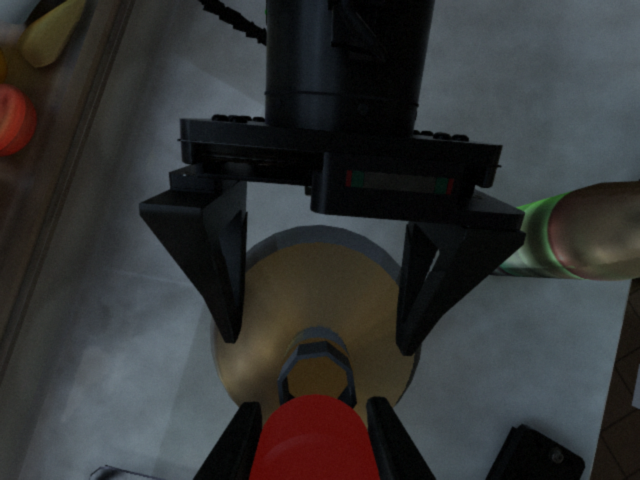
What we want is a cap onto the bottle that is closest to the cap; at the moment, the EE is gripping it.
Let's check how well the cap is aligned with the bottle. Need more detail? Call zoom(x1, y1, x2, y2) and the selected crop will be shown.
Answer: zoom(230, 290, 420, 480)
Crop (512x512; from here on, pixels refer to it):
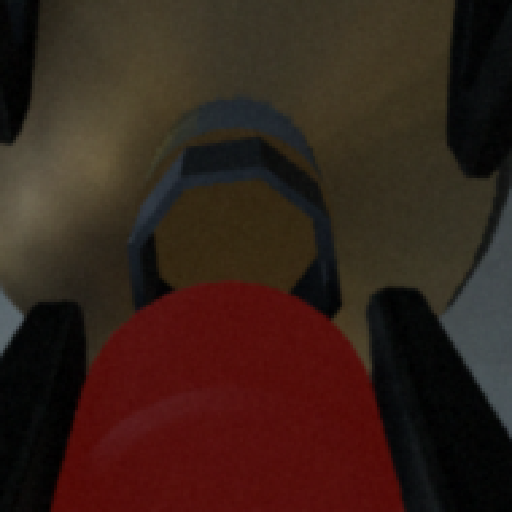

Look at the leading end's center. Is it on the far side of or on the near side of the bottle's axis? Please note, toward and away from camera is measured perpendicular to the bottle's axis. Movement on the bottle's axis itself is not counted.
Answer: Far side

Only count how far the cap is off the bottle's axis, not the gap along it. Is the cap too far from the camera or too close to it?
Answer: Too far from the camera, by 11 mm.

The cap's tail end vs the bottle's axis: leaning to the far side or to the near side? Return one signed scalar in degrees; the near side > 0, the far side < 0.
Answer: -5.4

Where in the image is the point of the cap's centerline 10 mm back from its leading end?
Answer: [227, 487]

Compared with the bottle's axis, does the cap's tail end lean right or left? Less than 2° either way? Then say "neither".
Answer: neither

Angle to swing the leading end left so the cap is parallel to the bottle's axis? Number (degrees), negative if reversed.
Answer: -0.2

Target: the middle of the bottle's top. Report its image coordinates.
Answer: [234, 276]

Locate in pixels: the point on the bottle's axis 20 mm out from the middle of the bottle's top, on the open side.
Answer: [236, 353]

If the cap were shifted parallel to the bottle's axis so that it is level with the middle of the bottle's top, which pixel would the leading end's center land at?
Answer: [227, 372]

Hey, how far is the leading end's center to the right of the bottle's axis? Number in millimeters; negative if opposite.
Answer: -1

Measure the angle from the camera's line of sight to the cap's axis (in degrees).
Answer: 32.6

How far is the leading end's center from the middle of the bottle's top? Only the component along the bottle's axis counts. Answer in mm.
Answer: 11 mm

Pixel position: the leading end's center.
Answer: [227, 420]

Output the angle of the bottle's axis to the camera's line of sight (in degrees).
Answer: 20.0

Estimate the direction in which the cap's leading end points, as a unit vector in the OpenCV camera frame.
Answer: [-0.02, -0.01, 1.00]

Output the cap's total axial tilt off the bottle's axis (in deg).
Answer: 5.4
